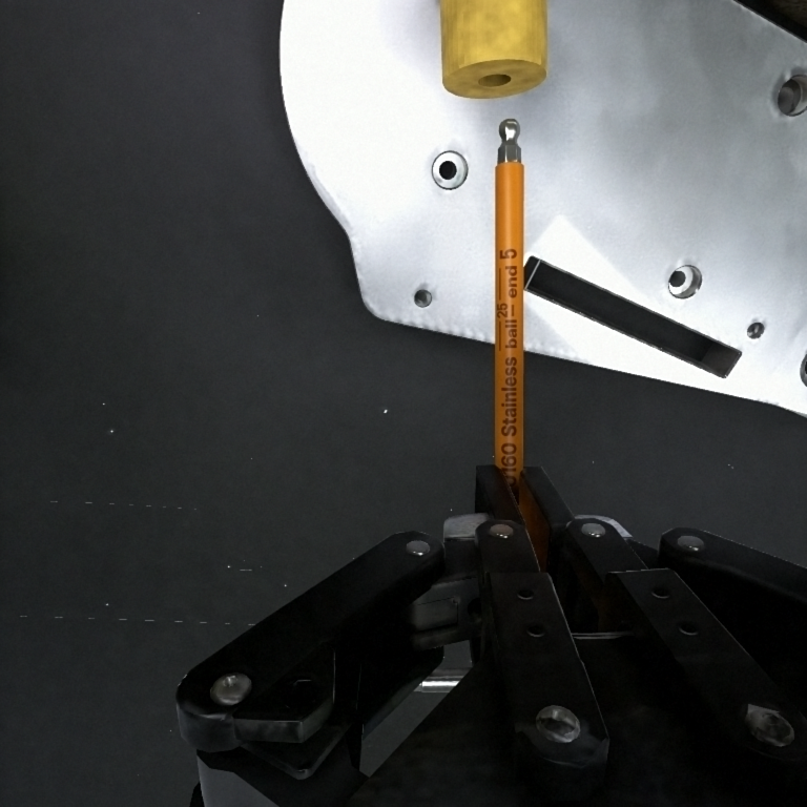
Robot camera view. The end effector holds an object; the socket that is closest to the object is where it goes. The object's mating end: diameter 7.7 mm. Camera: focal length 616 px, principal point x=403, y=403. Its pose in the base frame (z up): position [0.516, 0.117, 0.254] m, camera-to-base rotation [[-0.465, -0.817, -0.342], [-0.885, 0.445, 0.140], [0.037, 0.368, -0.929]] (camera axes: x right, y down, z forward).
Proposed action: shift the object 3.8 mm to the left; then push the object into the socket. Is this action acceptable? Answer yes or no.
No. Swing the object's tail end 3.3 degrees away from the viewer, pivoting on its leading end. Then make that move, and push it straight in.
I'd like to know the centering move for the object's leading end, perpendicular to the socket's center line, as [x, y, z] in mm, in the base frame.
[1.4, 3.4, -0.8]
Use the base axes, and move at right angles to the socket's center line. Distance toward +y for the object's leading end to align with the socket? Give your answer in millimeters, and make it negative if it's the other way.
+3.4
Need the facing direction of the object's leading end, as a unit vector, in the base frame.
[0.85, -0.44, -0.29]
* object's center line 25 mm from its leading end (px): x=509, y=215
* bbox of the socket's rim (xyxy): [478, 74, 511, 86]
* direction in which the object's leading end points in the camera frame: [-0.01, -1.00, -0.08]
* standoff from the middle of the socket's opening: 10.6 mm
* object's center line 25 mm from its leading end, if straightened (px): x=511, y=216
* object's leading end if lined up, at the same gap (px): x=495, y=122
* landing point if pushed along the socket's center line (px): x=508, y=79
